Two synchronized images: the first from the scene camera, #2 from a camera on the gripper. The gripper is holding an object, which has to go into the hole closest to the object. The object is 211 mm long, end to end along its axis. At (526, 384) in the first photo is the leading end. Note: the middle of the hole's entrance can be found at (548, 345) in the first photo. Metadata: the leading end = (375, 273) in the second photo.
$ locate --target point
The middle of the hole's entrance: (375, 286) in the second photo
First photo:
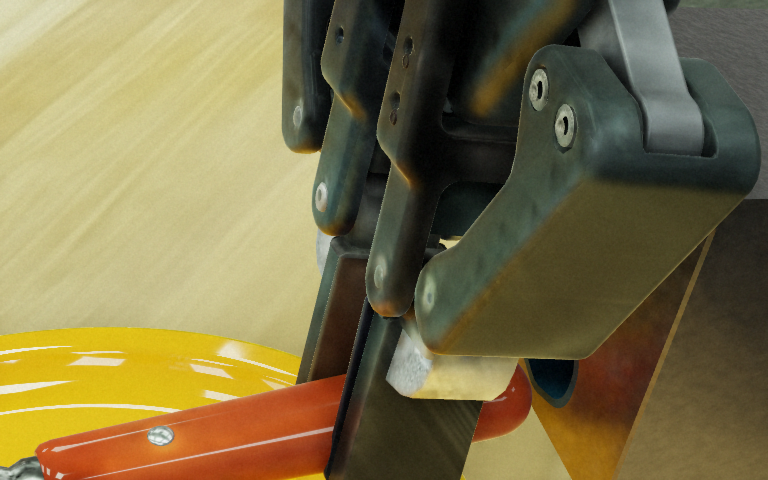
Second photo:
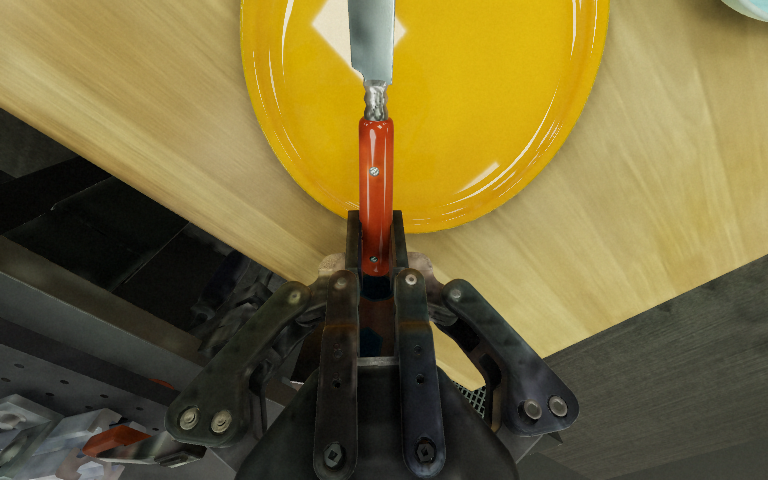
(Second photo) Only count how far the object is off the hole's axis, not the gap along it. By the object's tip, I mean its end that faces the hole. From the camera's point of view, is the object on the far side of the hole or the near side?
The far side
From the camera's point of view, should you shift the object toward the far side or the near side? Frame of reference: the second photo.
The near side
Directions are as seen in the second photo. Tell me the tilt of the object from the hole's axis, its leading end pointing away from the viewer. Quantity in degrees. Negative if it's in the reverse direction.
-10
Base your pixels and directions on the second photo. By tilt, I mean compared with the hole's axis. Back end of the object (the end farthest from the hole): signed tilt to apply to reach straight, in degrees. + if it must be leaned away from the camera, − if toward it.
-10°
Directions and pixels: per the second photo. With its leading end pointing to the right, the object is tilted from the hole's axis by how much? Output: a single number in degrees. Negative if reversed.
-1
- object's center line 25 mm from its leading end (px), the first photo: (394, 411)
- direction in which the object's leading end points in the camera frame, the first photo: [0.94, -0.17, 0.30]
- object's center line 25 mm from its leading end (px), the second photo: (375, 240)
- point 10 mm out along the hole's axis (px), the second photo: (375, 277)
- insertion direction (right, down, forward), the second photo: [-0.01, 0.67, 0.75]
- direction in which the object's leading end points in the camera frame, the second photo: [-0.02, 0.78, 0.62]
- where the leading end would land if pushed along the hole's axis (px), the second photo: (375, 275)
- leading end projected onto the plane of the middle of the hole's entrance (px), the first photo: (539, 383)
